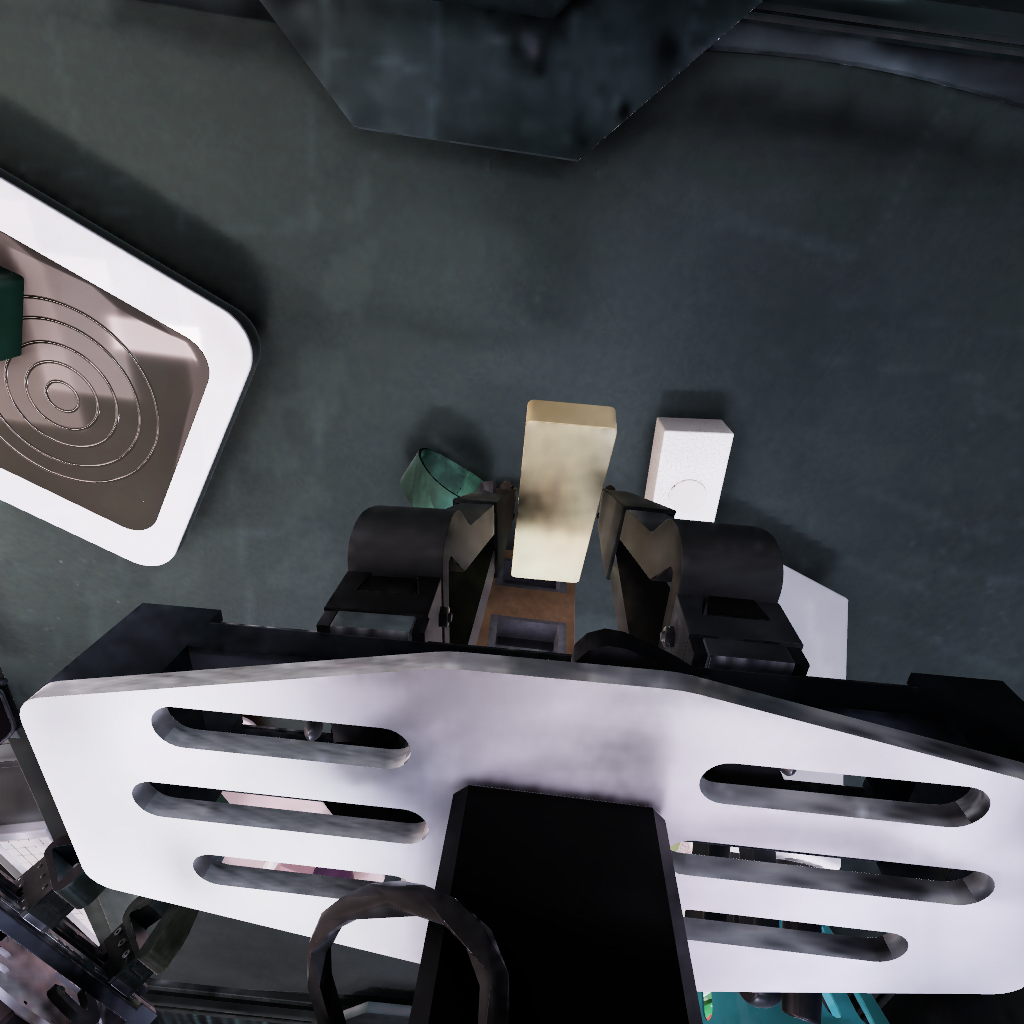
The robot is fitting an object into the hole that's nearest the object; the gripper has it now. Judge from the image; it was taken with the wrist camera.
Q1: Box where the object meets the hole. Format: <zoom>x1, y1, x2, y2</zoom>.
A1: <zoom>330, 310, 790, 770</zoom>
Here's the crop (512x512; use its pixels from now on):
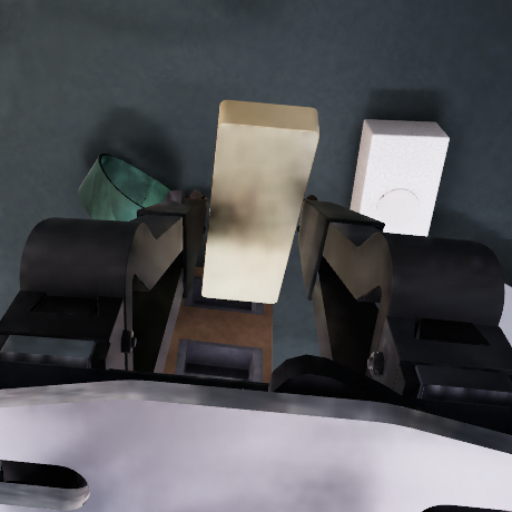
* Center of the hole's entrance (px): (219, 361)
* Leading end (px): (239, 289)
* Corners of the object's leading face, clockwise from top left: (203, 274), (276, 281), (276, 304), (201, 297)
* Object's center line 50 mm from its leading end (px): (257, 185)
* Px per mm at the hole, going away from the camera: 2.1
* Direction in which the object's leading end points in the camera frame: [-0.06, 0.66, 0.75]
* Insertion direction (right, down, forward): [-0.08, 0.65, 0.75]
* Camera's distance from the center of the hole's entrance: 28.0 cm
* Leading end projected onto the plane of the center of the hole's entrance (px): (219, 382)
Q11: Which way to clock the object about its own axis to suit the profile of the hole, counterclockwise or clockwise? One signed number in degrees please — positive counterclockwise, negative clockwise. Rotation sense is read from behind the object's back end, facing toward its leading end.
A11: -0.5
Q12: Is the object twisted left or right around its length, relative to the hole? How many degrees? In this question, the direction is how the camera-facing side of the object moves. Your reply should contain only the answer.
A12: Right, 0.5 degrees
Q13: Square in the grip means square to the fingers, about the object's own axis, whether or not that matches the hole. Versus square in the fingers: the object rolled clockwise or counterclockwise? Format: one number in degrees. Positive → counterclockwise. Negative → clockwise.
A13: 1.0
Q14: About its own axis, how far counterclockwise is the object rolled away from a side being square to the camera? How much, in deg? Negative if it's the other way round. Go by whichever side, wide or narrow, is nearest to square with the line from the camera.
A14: 6.0
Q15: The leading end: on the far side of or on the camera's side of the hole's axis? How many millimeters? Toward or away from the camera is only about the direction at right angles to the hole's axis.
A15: Camera's side, 10.0 mm
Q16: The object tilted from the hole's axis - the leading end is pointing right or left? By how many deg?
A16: Right, 1.4 degrees
